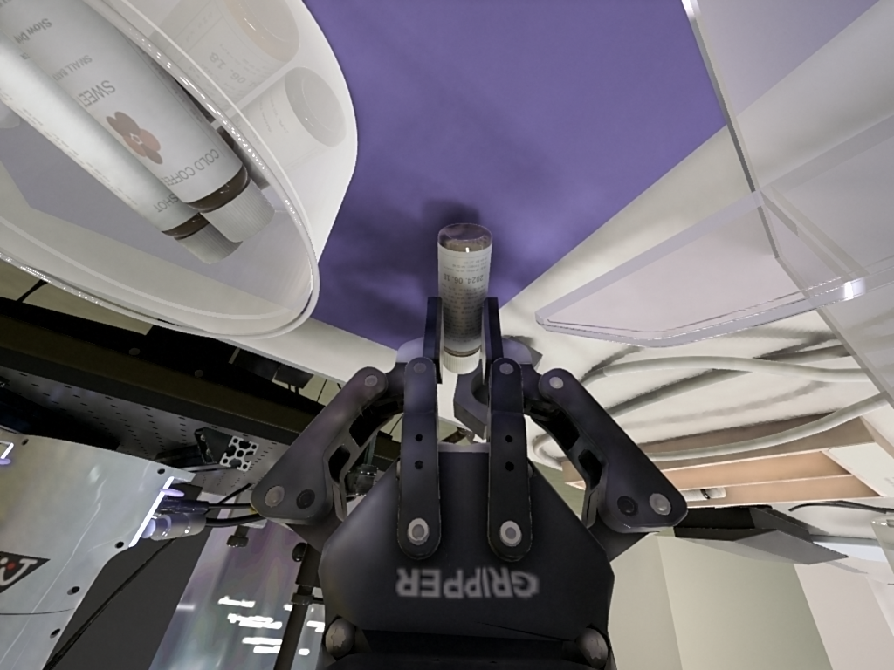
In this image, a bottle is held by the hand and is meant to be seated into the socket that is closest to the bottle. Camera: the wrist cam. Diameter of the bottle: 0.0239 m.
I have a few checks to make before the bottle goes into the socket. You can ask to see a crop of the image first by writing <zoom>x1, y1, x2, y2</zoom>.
<zoom>310, 230, 570, 490</zoom>
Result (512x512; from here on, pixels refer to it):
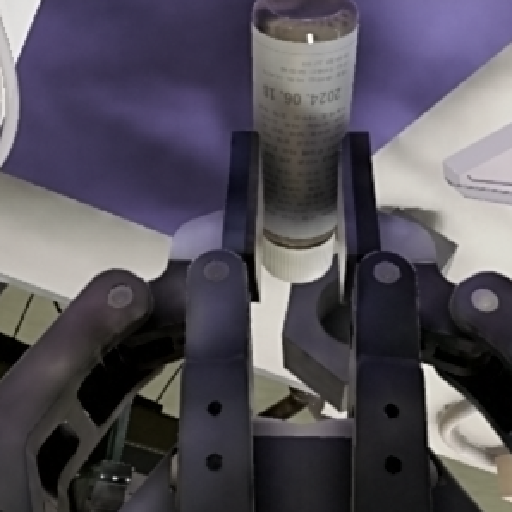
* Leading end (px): (296, 258)
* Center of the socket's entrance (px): (354, 309)
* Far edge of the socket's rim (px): (355, 275)
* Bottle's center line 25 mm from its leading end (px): (298, 192)
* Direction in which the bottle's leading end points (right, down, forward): [0.00, 0.78, 0.63]
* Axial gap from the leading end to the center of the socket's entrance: 26 mm
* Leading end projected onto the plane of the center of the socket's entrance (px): (297, 298)
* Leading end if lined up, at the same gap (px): (360, 269)
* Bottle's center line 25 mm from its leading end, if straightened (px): (295, 211)

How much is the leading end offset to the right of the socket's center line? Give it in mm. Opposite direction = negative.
-19

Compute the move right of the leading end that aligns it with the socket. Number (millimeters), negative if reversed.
19

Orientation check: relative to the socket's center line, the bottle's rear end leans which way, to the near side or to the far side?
Far side

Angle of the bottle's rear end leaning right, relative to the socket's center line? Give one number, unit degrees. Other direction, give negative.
1

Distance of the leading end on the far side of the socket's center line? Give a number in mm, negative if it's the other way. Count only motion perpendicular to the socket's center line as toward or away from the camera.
2

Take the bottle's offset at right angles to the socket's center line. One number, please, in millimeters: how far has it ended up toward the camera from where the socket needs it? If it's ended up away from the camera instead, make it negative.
-2 mm
